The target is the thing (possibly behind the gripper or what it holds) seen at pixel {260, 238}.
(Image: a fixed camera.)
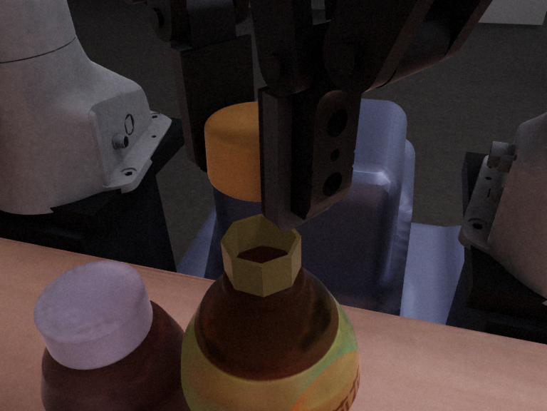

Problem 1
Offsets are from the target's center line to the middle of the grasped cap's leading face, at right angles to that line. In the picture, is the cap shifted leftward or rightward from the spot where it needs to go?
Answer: It's shifted rightward.
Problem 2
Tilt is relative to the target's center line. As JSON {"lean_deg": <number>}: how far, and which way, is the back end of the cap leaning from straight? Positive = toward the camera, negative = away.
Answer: {"lean_deg": -2}
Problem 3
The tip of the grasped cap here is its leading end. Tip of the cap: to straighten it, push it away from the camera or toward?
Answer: Away
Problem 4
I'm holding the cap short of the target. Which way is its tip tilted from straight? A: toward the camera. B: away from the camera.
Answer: A
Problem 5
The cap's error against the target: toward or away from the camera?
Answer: Away
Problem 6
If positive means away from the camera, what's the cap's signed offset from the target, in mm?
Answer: +1.5 mm
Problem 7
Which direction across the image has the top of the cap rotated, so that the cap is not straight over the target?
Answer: Right
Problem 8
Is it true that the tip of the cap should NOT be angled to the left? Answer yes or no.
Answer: yes
